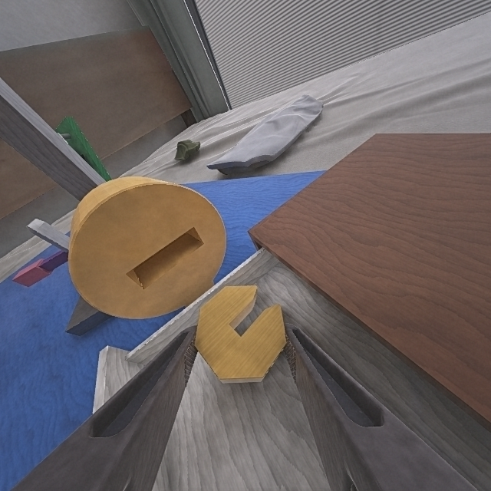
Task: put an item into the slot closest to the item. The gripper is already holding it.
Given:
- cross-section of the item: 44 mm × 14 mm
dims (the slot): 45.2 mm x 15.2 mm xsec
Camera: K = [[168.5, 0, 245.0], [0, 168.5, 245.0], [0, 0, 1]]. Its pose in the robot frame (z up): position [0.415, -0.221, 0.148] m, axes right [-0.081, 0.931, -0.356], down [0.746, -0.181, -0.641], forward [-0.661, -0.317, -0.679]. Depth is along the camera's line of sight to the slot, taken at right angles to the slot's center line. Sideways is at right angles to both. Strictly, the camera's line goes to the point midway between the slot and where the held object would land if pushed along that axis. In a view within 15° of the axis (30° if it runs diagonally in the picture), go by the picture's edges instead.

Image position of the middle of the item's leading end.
(214, 302)

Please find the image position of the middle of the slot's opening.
(169, 256)

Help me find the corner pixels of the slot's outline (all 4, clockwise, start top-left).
(125, 274), (193, 226), (204, 243), (143, 289)

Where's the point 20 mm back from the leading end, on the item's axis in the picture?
(238, 325)

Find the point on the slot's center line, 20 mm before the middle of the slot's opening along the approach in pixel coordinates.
(183, 271)

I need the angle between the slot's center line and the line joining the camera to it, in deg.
31

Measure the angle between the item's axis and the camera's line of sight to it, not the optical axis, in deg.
65

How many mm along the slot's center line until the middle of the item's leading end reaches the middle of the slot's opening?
30 mm

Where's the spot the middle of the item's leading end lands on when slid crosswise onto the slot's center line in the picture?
(191, 279)

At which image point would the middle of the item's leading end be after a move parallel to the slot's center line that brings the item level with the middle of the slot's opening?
(192, 279)

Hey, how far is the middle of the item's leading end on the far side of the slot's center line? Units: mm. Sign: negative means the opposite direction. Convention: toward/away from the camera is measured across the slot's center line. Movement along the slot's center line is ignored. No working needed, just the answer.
25

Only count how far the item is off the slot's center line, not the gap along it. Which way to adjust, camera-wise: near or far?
Near.

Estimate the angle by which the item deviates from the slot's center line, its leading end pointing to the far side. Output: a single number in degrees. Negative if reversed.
-14

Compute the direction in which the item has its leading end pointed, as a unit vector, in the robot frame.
[-0.62, -0.74, 0.24]

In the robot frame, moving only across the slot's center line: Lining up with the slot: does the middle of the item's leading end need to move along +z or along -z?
+z

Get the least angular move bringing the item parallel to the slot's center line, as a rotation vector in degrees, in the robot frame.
[11, -9, 1]

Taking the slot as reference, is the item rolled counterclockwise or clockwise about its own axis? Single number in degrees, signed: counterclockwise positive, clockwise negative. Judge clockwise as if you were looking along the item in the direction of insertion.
-8

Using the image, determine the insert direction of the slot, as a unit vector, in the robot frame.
[-0.64, -0.77, 0.00]
